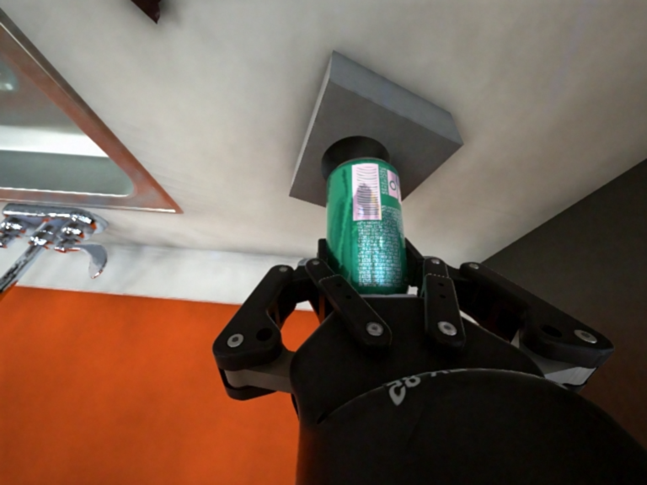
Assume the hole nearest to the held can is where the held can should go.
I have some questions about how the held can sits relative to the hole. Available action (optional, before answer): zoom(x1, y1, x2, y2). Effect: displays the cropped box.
zoom(230, 90, 480, 340)
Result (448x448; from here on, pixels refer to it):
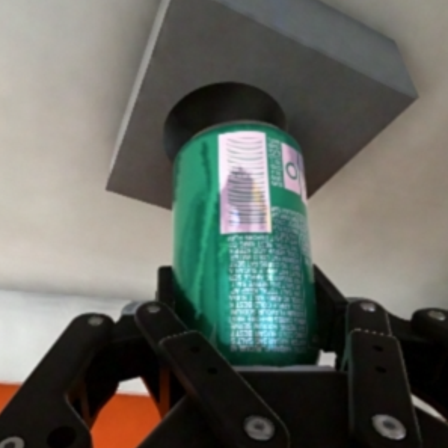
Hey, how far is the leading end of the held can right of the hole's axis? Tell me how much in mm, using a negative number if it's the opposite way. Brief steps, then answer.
Leading end at (235, 152), hole at (223, 140)
Gap along the axis ≈ 8.2 mm
Pushed straight in, it lands at (235, 140)
Its miss has a component of 11.8 px right
Scale that way ≈ 2.15 px/mm
Offset = 11.8 / 2.15 = 5.5 mm
Final answer: 5.5
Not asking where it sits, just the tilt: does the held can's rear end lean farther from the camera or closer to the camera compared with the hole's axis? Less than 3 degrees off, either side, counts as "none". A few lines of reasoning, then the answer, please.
Leading end at (235, 152)
50 mm back along its center line: (239, 256)
If it were straight, that would be at (237, 241)
The difference has a component of 18.7 px farther from the camera
At about 1.38 px/mm, that's 18.7 / 1.38 = 13.6 mm
Its rear end leans asin(13.6 / 50) = 16° that way, so its leading end points closer to the camera
Final answer: farther
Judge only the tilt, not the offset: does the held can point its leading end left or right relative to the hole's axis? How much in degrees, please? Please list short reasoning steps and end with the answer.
Leading end at (235, 152)
50 mm back along its center line: (239, 256)
If it were straight, that would be at (237, 241)
The difference has a component of 3.0 px right
At about 2.49 px/mm, that's 3.0 / 2.49 = 1.2 mm
Its rear end leans asin(1.2 / 50) = 1° that way, so its leading end points left
Final answer: 1 degree left
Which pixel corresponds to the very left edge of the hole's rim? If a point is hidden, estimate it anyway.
(163, 144)
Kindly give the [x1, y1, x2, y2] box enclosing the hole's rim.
[162, 82, 287, 184]
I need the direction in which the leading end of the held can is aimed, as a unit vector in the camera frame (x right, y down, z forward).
[0.01, -0.97, 0.26]
